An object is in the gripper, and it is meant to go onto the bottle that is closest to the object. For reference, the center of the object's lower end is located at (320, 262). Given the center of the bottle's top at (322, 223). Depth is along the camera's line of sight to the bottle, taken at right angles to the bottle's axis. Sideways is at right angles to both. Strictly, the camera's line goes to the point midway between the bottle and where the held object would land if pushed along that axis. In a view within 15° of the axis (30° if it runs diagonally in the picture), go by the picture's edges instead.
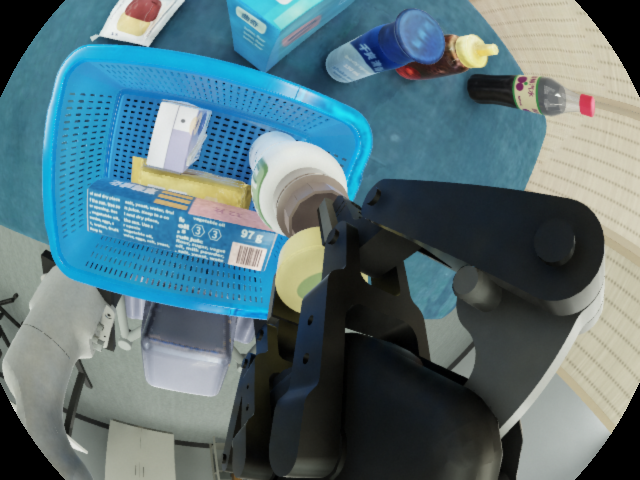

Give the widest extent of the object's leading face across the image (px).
82 px
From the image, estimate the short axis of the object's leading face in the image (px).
67 px
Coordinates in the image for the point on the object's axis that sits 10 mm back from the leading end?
(321, 275)
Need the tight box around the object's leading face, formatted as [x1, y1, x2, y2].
[278, 225, 360, 292]
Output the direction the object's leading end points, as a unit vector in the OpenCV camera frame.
[-0.06, -0.50, 0.86]
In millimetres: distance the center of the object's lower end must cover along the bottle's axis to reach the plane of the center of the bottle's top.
10.7 mm
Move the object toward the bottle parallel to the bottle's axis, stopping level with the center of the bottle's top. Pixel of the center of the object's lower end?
(314, 251)
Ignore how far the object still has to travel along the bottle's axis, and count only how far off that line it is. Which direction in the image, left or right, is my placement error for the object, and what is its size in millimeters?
Left, 10.9 mm
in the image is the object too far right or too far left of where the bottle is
too far left
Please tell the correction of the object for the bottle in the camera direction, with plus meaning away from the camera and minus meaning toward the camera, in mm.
-11.9 mm
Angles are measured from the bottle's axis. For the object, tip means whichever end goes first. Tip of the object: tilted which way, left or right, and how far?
12.2° to the right
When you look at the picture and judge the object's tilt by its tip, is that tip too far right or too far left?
The tip is too far right.
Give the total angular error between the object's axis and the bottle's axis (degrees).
13.3°
